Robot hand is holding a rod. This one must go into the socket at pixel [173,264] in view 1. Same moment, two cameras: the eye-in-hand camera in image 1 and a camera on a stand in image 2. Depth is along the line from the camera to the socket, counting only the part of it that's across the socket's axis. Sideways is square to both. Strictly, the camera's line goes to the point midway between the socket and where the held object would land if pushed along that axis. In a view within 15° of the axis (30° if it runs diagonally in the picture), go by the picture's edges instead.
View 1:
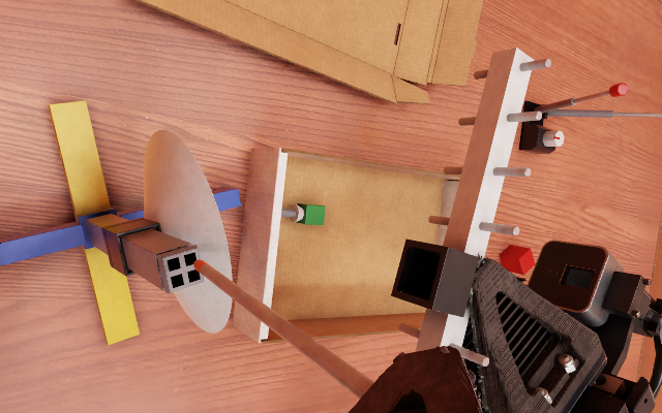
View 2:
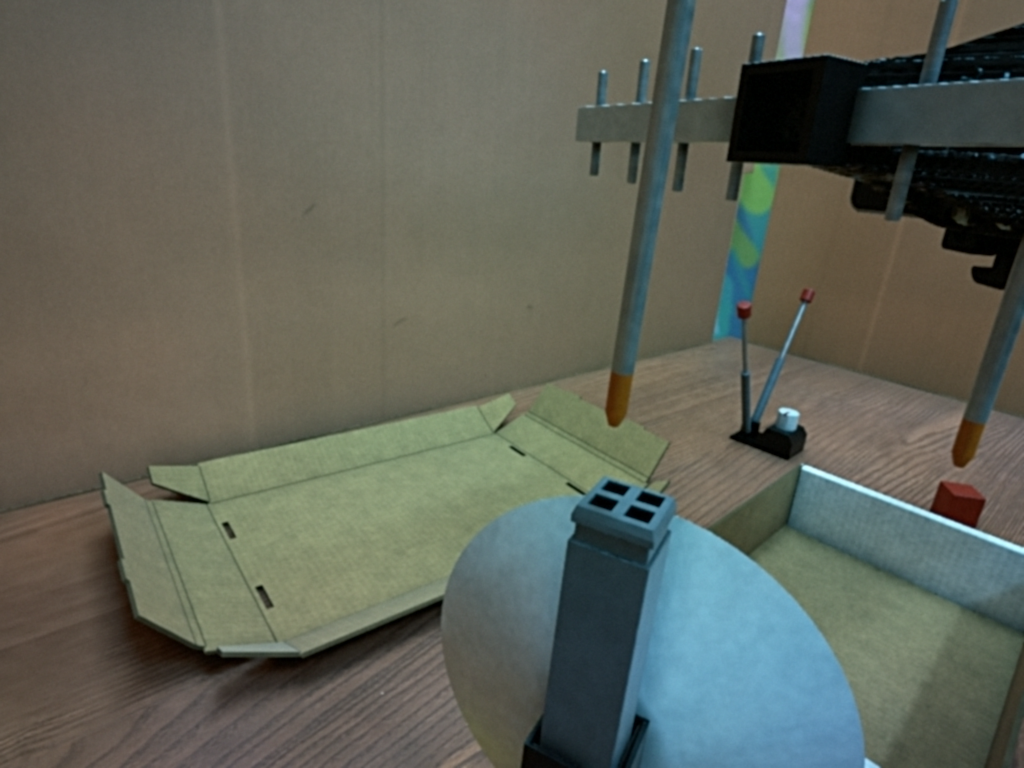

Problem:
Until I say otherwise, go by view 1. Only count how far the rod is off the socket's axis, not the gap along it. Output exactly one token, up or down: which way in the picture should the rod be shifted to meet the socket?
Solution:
down
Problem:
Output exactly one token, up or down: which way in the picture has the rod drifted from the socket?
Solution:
up
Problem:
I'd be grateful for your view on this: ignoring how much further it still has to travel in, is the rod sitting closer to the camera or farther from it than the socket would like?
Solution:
farther
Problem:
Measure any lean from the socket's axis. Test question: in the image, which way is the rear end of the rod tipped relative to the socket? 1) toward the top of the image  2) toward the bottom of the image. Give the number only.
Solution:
2
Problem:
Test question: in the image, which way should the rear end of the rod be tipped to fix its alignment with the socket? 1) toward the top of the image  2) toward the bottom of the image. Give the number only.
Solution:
1
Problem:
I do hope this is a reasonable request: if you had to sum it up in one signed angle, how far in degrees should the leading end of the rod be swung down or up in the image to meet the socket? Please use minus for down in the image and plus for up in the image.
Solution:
-3°
